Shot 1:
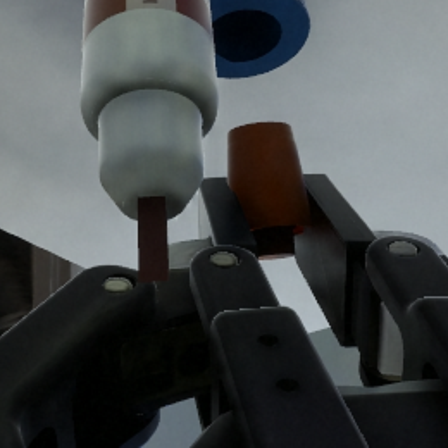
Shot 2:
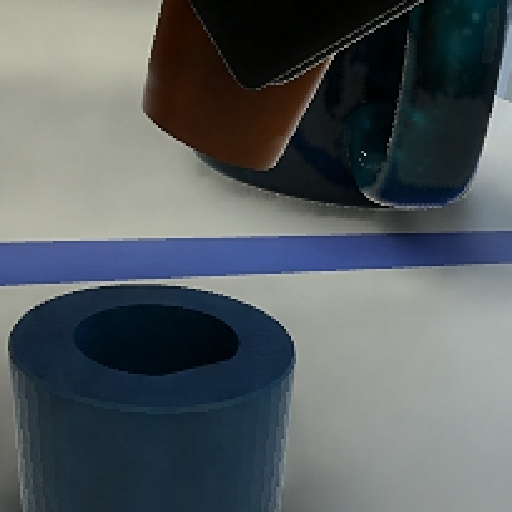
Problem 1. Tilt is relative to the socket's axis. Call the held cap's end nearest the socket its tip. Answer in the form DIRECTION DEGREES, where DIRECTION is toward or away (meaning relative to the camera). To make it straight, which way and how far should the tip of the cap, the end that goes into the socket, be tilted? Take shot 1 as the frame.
away 18
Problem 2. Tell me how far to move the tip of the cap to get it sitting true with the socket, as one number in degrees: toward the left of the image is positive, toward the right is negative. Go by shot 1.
3°
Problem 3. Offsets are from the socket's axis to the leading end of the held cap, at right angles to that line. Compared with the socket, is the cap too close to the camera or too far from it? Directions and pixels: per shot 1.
Too far
